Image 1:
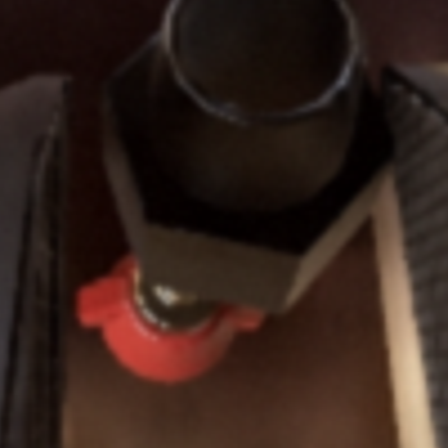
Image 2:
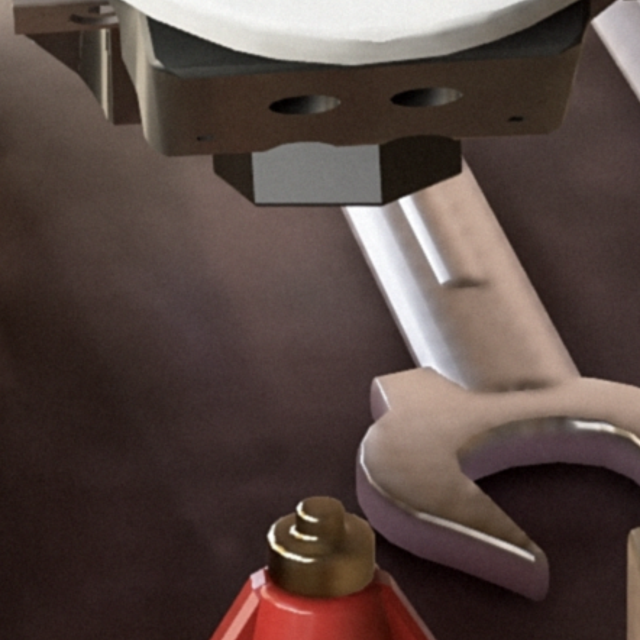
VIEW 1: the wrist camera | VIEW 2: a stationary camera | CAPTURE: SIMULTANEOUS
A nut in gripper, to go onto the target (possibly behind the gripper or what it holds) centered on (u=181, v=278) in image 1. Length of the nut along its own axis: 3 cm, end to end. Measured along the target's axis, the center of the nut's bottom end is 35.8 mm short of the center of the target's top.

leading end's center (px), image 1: x=234, y=189
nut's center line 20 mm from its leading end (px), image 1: x=253, y=94
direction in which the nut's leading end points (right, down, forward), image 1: [-0.04, 0.51, 0.86]
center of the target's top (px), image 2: x=320, y=505
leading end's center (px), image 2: x=337, y=175
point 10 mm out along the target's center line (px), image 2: x=318, y=416
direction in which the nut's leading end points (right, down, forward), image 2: [0.07, 0.96, 0.28]
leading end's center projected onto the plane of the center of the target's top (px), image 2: x=341, y=498
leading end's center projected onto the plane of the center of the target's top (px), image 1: x=200, y=267
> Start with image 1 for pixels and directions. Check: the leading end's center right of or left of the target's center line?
right
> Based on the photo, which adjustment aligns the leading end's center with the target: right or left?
left
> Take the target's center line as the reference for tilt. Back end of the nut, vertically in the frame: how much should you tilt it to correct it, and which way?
7°, down
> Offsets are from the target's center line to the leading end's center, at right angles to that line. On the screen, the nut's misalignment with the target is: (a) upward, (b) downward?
(a) upward
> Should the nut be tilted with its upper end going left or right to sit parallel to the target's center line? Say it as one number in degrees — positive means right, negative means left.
2
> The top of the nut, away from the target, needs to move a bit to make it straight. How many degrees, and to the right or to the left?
2° to the right
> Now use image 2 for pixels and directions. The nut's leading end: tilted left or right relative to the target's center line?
right
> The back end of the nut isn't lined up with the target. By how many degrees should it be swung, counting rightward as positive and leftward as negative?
+2°
